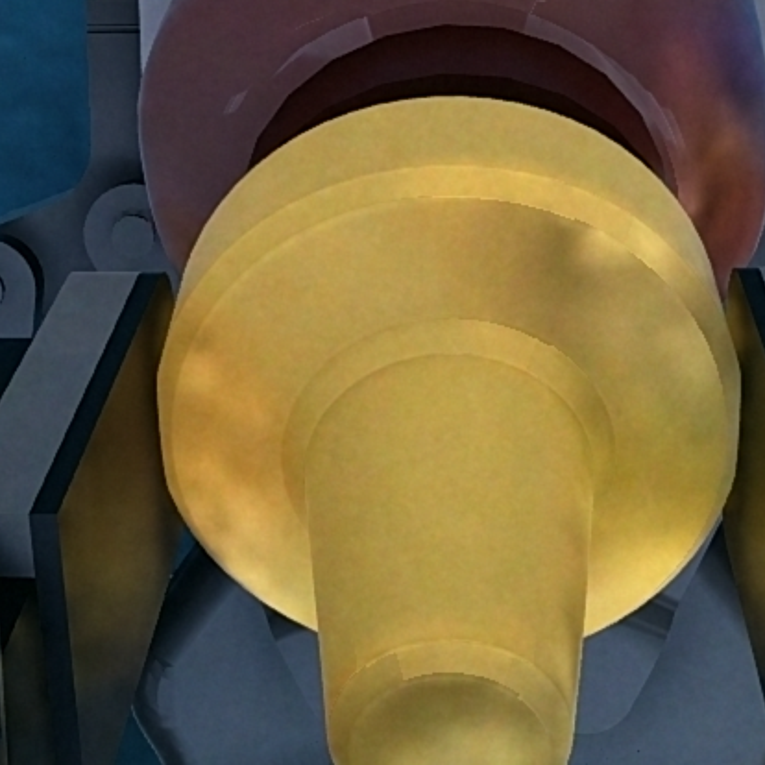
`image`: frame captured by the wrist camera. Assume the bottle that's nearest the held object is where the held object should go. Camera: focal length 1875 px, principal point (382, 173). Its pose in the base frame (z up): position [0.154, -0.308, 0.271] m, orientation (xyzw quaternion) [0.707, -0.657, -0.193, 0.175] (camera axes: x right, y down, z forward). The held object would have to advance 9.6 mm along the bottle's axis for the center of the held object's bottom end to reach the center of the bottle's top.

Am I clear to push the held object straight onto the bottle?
No. Tilt the held object's rear end 3° away from the camera, pivoting on its leading end. Then guide it straight on.
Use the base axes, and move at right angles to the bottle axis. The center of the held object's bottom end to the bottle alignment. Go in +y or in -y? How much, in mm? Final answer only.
-y, 0.4 mm
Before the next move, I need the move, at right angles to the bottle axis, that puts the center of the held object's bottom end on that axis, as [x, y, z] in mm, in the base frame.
[-0.3, -0.4, 0.0]
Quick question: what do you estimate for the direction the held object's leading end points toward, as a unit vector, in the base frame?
[-0.05, 0.01, -1.00]
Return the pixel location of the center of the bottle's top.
(454, 275)
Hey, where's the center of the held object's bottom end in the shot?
(448, 340)
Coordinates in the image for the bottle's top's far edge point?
(450, 454)
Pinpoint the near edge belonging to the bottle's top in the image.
(458, 73)
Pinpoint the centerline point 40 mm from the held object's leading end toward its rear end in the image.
(446, 713)
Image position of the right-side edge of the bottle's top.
(681, 280)
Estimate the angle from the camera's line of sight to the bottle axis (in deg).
33°
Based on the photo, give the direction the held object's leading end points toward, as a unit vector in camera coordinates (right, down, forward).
[0.03, -0.46, 0.89]
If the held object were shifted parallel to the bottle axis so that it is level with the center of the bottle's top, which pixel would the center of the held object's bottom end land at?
(450, 271)
